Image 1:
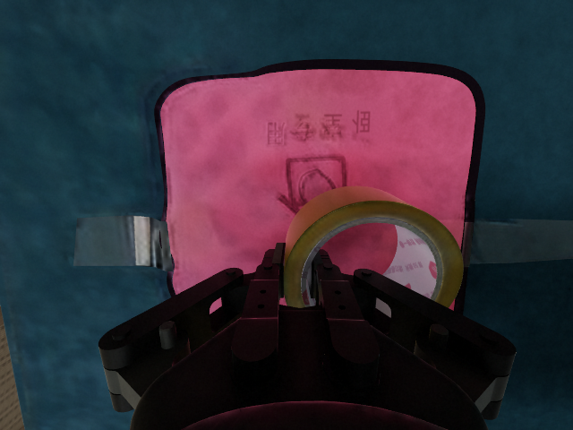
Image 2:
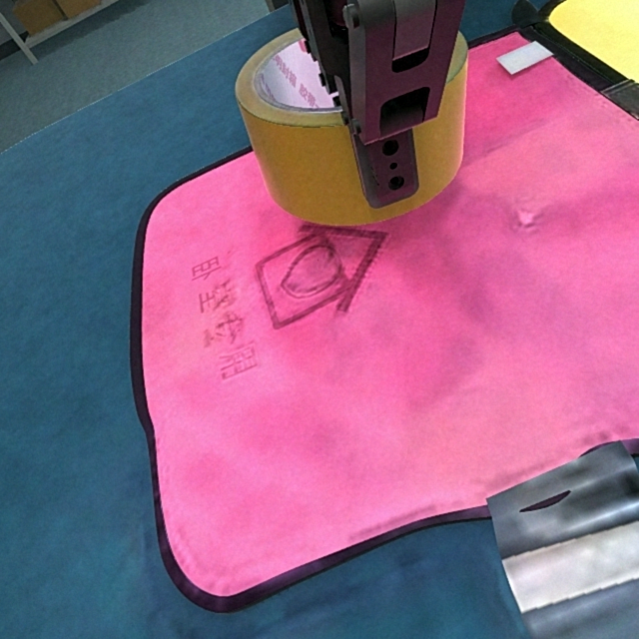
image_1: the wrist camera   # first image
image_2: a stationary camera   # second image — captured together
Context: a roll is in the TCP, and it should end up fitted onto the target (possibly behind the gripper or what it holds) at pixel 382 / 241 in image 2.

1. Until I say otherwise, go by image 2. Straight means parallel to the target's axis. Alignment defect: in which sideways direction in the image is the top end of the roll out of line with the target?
Right

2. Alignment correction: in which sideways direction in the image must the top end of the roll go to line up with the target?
Left

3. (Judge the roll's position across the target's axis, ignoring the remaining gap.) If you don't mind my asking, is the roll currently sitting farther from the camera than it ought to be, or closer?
farther

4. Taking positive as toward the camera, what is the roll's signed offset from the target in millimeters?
-24 mm
